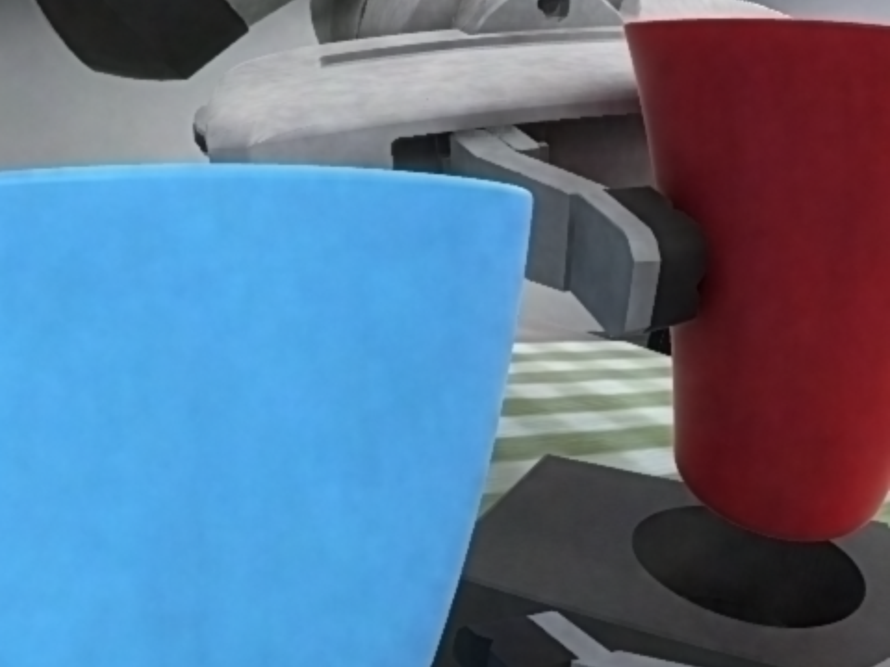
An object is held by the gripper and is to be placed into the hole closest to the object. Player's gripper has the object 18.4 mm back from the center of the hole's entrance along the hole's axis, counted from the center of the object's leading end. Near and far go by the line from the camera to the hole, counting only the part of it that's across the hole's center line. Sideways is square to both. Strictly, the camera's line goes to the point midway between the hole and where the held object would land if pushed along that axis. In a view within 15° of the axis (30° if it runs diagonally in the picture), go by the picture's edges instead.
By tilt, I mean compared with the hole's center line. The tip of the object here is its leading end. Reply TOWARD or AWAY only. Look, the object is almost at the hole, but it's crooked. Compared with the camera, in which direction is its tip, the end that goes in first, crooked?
AWAY

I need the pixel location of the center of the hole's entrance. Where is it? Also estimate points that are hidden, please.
(750,557)

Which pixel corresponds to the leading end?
(779,470)

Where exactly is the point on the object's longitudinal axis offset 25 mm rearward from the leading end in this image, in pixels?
(802,352)

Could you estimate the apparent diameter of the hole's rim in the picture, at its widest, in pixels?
241 px

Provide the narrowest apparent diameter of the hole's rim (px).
109 px

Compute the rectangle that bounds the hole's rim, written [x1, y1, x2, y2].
[632, 505, 865, 627]

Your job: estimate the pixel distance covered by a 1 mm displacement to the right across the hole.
4.4

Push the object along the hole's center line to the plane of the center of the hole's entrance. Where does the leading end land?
(758,556)

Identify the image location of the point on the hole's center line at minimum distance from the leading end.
(772,471)

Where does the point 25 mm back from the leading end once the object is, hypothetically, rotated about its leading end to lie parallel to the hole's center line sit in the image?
(800,342)

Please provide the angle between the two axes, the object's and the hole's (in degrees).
14.6°
